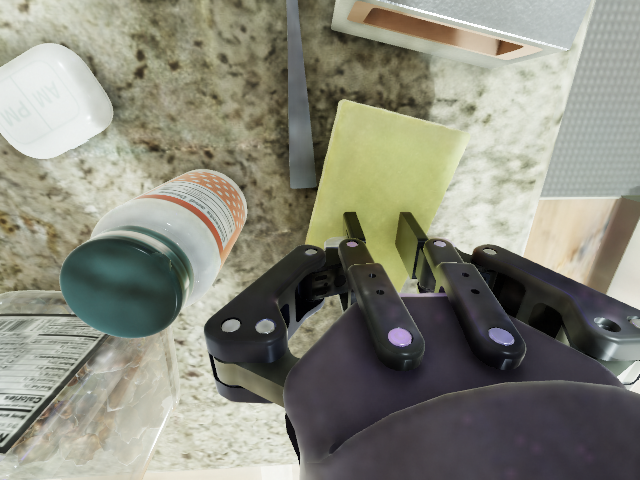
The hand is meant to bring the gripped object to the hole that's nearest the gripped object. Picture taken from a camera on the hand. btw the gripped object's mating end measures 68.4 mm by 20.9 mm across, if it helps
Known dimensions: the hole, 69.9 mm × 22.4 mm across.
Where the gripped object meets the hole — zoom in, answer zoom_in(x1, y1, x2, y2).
zoom_in(270, 20, 600, 350)
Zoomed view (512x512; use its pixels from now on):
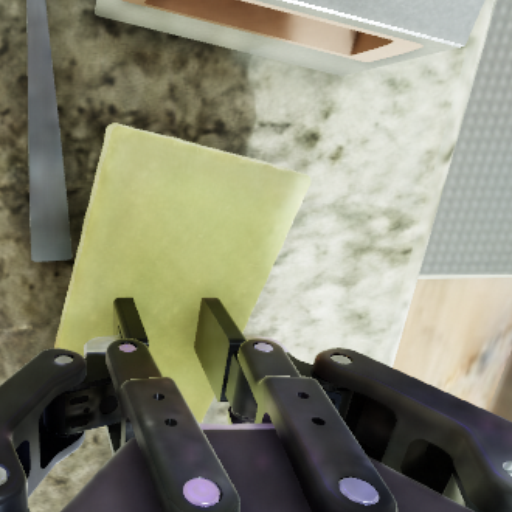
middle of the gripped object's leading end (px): (209, 147)
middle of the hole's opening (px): (265, 21)
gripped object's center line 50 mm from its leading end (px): (162, 284)
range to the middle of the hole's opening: 17.4 cm
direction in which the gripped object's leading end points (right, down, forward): [0.23, -0.86, -0.46]
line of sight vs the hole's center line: 75°
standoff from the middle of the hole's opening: 36 mm
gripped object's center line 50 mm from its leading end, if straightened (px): (169, 290)
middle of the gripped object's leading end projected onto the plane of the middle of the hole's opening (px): (244, 23)
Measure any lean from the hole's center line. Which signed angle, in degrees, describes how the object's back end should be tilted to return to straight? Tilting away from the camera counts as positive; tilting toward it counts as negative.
-5°
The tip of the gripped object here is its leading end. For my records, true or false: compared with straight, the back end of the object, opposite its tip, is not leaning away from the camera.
False
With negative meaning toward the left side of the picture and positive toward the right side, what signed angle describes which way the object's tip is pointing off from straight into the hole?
+4°
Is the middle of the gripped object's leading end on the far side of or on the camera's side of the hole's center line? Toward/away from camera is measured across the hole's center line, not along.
far side
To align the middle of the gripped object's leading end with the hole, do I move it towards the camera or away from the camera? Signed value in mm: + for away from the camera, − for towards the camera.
-5
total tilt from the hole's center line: 6°
